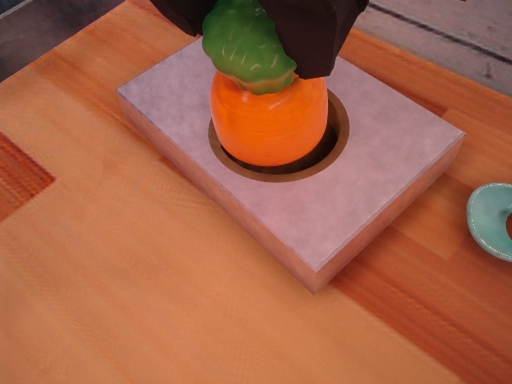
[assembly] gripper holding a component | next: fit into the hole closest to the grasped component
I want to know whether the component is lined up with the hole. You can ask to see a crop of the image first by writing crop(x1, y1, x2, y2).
crop(100, 0, 390, 290)
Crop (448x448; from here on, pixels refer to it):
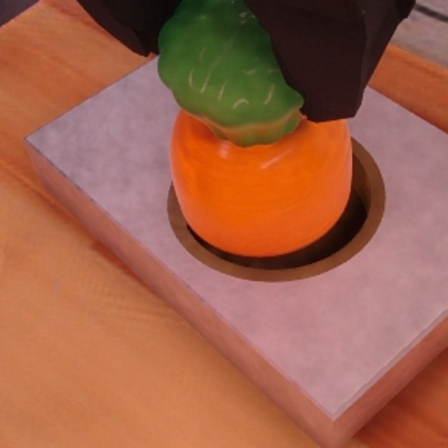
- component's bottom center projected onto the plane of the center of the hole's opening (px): [264, 194]

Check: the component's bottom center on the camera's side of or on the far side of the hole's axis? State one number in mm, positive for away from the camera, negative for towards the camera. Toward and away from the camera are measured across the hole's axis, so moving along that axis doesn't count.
-1
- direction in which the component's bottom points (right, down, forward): [0.11, 0.47, 0.88]

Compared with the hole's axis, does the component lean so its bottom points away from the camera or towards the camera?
away

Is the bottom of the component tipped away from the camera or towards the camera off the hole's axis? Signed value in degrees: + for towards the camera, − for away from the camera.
-6
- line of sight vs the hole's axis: 42 deg
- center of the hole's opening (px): [274, 192]
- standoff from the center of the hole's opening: 3 mm

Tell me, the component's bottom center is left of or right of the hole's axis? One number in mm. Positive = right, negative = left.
-2

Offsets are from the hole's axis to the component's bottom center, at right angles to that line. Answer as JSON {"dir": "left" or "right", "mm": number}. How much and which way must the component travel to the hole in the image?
{"dir": "right", "mm": 2}
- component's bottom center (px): [264, 184]
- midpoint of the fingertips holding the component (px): [259, 41]
